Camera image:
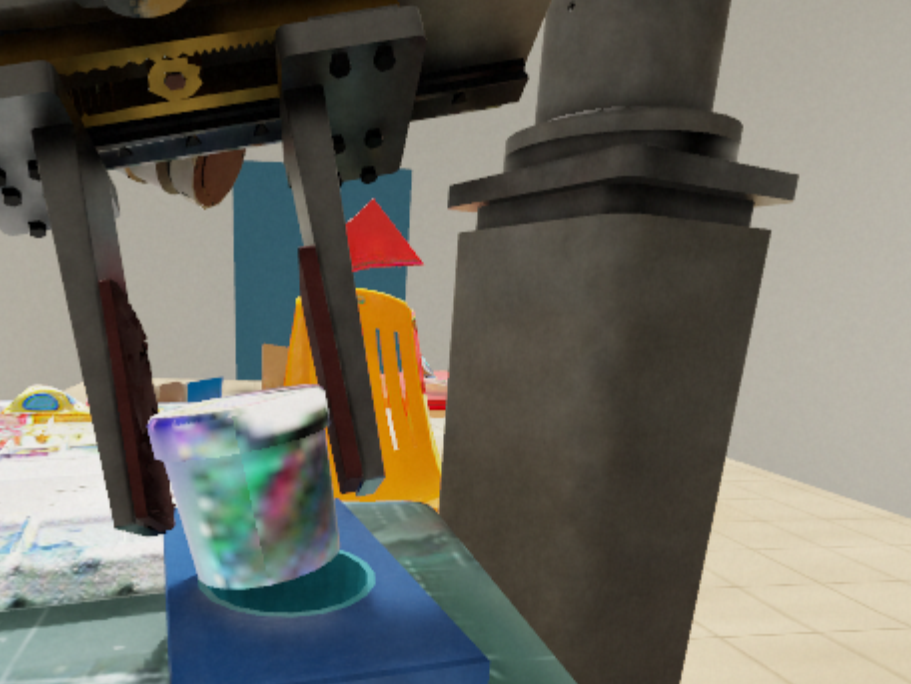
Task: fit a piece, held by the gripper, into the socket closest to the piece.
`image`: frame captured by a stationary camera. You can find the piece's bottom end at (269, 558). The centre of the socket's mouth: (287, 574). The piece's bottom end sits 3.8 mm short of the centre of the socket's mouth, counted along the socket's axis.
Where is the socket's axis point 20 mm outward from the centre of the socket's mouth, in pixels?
(287, 477)
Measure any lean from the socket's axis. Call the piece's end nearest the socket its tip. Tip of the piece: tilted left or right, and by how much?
Right by 11.1°
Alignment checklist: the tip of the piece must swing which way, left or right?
left
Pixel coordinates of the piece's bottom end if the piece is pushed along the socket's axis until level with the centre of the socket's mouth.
(269, 575)
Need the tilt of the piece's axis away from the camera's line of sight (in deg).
70.9
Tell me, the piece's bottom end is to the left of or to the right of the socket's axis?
left
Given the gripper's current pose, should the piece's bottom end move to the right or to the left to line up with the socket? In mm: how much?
3.4 mm right
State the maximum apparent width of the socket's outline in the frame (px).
162
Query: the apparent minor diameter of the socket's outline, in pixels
68
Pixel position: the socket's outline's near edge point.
(288, 613)
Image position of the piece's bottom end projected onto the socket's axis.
(287, 556)
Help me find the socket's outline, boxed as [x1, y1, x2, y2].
[205, 544, 367, 612]
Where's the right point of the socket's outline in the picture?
(367, 573)
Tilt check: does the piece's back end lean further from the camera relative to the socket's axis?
yes
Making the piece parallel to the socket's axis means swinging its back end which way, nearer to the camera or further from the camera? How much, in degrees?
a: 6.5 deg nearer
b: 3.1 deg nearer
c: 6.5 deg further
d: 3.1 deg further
b
